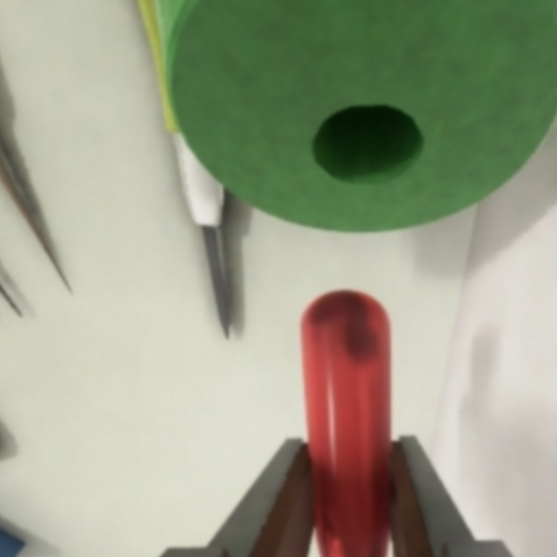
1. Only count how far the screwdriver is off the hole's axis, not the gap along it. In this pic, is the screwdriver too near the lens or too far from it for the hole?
Too near
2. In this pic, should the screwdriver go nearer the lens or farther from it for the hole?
Farther
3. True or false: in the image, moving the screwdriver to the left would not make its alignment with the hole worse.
False
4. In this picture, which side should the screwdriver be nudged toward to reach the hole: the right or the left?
It should be nudged toward the right.
